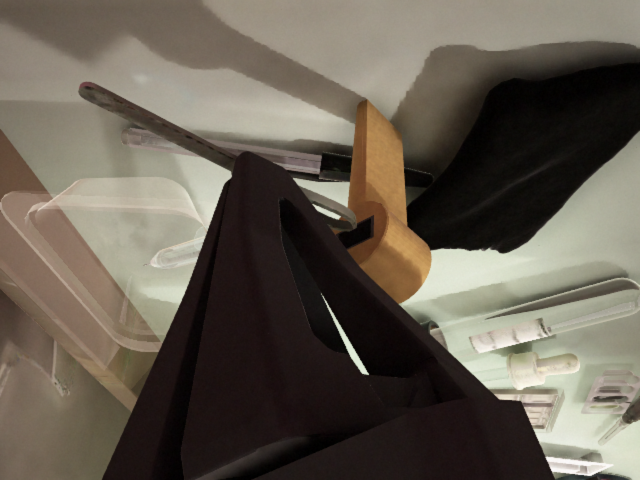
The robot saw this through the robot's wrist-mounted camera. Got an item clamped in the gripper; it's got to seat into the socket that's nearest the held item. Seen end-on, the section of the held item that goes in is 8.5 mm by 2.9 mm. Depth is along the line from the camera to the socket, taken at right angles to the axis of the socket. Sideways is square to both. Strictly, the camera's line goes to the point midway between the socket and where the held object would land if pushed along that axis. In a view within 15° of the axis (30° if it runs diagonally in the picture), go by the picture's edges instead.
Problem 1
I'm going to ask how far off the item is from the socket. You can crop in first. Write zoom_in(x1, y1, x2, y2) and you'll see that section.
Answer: zoom_in(300, 150, 430, 280)
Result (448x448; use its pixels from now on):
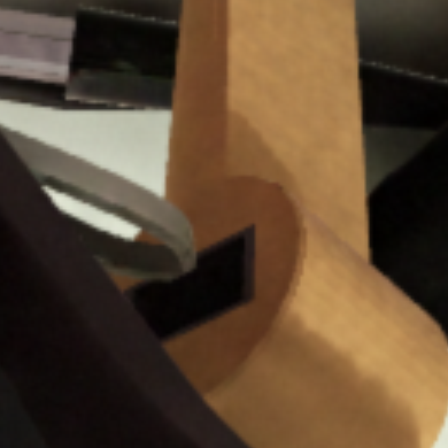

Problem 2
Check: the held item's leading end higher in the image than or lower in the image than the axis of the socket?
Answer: higher

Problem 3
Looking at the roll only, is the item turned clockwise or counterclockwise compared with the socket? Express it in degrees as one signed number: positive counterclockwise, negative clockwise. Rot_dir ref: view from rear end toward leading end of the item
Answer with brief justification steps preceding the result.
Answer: Across its leading end, its midline runs from (179, 245) to (182, 274)
Matched to the socket, that would run from (179, 245) to (183, 274)
So it's rolled about 2° clockwise
So: -2

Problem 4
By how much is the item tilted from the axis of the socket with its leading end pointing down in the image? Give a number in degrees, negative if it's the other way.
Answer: -9

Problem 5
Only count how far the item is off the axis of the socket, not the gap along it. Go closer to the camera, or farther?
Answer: Farther.

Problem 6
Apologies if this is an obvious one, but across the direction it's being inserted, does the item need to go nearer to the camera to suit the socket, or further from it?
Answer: further

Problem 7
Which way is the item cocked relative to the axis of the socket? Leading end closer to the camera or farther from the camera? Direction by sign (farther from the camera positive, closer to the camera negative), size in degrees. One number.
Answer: 10

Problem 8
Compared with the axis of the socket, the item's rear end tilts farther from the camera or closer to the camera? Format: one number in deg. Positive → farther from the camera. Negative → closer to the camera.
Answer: -10
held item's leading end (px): (181, 259)
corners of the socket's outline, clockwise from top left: (133, 290), (244, 234), (242, 299), (128, 354)
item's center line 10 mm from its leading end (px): (103, 220)
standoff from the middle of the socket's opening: 4.5 mm
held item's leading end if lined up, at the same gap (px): (153, 268)
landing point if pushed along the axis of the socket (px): (214, 286)
